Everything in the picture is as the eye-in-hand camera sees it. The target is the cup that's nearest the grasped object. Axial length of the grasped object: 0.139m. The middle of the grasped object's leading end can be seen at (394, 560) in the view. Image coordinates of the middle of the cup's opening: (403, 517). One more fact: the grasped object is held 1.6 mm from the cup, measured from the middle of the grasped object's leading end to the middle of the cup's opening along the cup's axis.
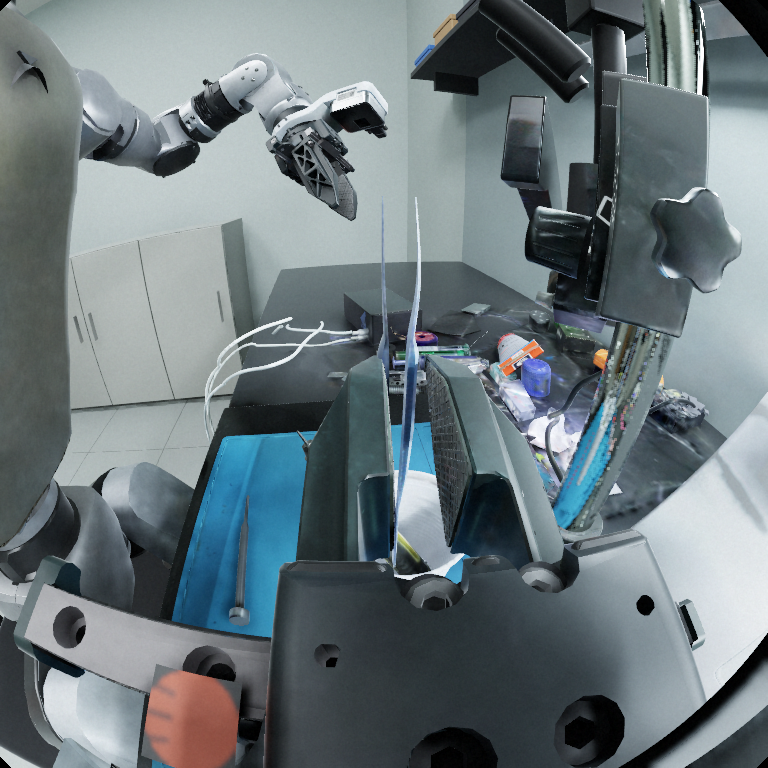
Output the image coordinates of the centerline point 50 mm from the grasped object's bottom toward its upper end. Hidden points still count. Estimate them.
(396, 479)

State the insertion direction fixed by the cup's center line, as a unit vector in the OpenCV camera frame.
[0.01, 0.87, 0.49]

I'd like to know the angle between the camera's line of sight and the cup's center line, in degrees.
39.7°

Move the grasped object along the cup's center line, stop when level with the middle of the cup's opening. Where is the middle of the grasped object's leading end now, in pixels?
(394, 562)

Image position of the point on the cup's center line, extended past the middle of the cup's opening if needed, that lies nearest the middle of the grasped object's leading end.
(404, 515)

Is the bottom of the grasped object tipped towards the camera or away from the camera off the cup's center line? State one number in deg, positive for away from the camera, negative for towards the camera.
-1.0

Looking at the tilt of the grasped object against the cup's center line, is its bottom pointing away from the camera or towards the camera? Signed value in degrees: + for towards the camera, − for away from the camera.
1.0

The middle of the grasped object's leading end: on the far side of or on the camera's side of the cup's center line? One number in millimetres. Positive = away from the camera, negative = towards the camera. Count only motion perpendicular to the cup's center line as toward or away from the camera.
-27

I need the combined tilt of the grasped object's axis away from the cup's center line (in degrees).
1.0°
